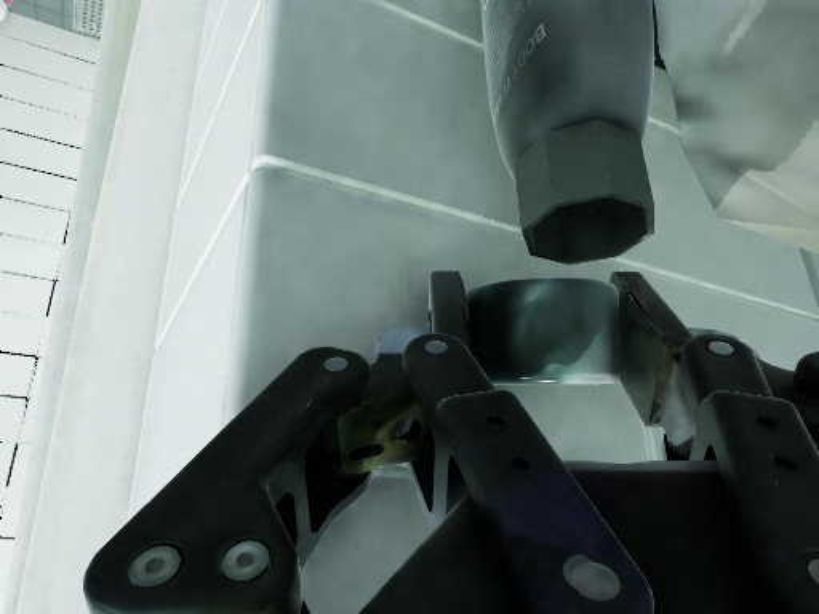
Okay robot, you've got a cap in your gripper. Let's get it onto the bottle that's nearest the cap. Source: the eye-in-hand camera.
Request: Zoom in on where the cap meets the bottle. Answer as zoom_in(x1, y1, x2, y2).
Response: zoom_in(370, 100, 740, 470)
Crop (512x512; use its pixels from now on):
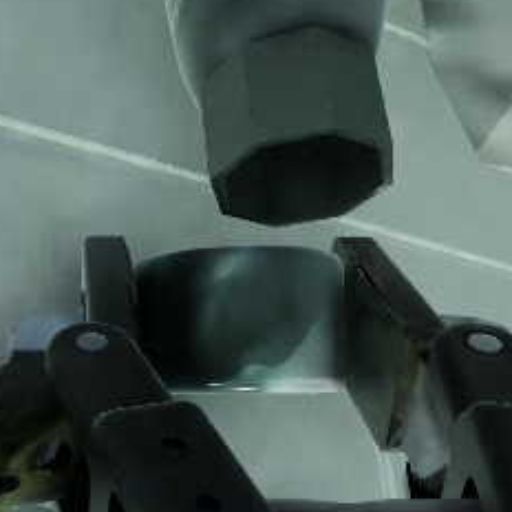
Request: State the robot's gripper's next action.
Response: Swing the cap's back end 6 degrees to the right and 18 degrees toward the viewer, pivoting on its leading end. Move the cap 12.9 mm to the right and 6.6 mm toward the viewer. Then slide it straight on.
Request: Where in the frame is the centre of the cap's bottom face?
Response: (235, 258)
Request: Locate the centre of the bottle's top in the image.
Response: (303, 182)
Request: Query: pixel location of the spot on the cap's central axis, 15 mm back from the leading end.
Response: (237, 344)
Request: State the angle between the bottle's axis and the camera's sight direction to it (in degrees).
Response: 60
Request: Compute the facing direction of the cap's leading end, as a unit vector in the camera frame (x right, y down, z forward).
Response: [-0.01, -0.99, 0.10]
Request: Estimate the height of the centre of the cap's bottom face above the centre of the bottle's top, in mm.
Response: 9.1
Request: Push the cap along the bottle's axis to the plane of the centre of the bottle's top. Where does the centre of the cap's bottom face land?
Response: (230, 213)
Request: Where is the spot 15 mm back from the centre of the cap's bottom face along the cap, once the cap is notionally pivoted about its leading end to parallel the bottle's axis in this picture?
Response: (245, 338)
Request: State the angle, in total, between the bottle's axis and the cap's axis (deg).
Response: 19
